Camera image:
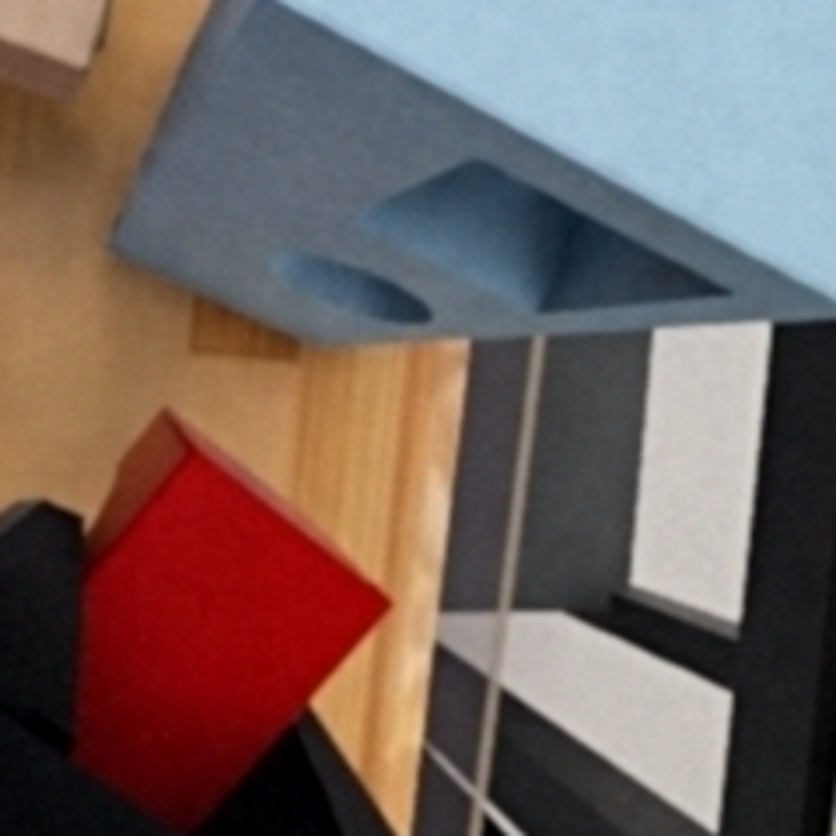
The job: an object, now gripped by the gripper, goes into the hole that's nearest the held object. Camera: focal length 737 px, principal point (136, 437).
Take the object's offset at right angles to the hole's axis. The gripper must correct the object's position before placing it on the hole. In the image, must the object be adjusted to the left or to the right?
To the right
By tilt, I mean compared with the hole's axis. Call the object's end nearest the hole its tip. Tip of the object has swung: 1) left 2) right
2
